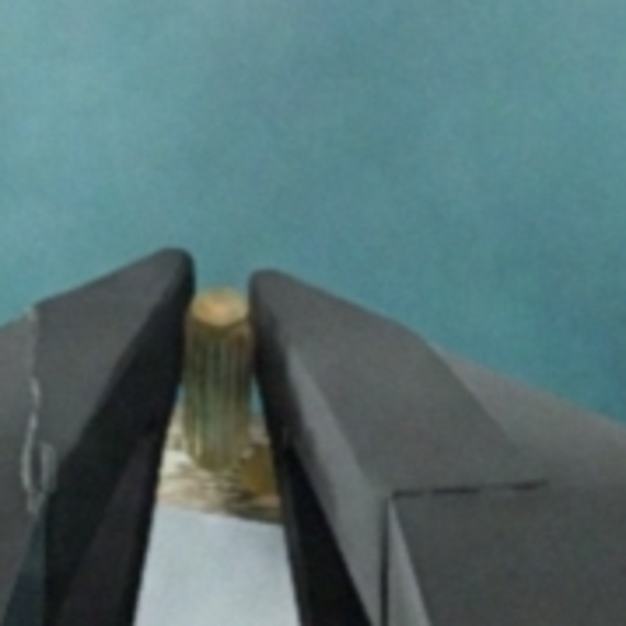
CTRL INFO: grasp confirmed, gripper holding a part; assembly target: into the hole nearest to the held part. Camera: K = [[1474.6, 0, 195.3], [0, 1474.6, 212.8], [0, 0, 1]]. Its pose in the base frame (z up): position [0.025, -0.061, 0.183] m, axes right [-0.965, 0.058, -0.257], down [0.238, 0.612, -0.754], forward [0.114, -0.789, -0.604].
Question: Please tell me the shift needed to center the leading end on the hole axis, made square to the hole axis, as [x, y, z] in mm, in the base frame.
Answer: [-6.5, 2.8, 0.0]
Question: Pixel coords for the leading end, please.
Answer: (215, 454)
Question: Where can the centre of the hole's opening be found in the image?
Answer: (273, 469)
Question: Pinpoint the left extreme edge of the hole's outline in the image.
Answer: (241, 481)
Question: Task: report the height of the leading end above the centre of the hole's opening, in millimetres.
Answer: 1.5
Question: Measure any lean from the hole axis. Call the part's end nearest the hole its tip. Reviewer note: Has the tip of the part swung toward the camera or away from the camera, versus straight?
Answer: The tip has swung 6° away from the camera.
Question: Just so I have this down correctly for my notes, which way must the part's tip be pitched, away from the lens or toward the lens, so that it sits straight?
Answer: Toward
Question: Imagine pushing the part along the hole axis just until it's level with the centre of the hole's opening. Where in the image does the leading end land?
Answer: (218, 463)
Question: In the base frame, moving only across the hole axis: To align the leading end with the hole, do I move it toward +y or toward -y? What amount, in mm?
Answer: 2.8 mm +y
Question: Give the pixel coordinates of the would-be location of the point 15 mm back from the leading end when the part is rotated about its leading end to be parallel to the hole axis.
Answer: (181, 367)
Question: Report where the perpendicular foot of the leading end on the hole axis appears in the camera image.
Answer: (270, 460)
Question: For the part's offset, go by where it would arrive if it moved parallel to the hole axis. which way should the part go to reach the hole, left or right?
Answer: right
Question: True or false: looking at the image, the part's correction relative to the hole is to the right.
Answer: True
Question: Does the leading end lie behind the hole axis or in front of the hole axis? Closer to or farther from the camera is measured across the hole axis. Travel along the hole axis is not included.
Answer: behind
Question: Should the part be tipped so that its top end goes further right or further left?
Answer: left
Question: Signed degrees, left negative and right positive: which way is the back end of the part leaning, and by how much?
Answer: +15°
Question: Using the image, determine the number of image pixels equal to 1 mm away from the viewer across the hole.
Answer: 6.4
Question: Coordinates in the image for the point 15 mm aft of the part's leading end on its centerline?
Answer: (218, 367)
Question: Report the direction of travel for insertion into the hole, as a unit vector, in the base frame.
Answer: [0.00, 0.00, -1.00]
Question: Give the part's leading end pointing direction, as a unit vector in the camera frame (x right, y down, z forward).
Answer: [-0.02, 0.76, 0.65]
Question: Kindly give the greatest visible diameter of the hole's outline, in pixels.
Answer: 69
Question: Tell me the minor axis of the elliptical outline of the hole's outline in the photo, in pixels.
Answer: 51
